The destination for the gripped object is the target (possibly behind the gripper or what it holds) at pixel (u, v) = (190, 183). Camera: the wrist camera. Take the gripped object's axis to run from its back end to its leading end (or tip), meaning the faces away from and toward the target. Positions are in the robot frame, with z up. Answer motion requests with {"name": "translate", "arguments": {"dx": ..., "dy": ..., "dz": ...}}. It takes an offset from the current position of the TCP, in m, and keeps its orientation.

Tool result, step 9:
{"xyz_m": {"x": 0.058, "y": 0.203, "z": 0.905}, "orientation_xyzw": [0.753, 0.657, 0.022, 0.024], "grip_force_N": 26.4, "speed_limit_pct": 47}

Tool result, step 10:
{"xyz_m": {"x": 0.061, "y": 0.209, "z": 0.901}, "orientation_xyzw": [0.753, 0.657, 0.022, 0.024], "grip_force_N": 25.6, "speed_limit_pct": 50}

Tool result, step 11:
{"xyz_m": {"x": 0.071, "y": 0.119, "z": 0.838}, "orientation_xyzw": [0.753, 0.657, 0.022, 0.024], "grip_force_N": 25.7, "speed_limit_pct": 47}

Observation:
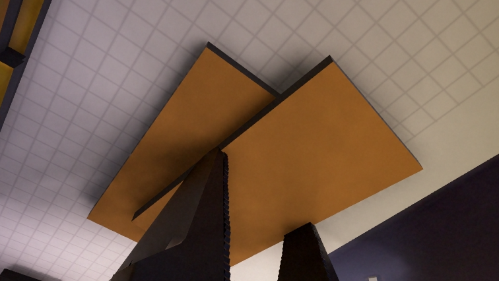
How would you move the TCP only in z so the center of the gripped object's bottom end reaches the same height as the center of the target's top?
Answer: {"name": "translate", "arguments": {"dx": 0.000, "dy": 0.000, "dz": -0.001}}
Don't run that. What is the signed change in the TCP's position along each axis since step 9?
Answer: {"x": 0.013, "y": -0.084, "z": -0.067}
